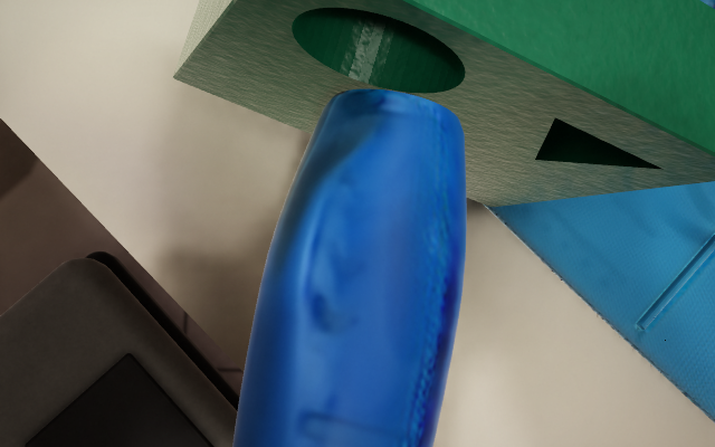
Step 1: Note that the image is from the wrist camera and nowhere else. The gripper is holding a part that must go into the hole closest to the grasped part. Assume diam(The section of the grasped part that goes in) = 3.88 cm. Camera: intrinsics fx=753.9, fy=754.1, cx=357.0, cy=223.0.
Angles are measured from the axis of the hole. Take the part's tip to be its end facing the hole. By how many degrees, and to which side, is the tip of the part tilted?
5.2° to the left

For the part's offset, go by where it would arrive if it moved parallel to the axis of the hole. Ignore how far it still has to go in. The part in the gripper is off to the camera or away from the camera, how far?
To the camera, 4.1 mm.

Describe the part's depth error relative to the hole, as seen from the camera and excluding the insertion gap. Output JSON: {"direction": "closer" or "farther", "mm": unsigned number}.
{"direction": "closer", "mm": 4.1}

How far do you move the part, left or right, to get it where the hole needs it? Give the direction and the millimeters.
7.2 mm left

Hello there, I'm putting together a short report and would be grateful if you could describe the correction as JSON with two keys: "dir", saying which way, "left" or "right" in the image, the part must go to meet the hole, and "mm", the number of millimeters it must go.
{"dir": "left", "mm": 7.2}
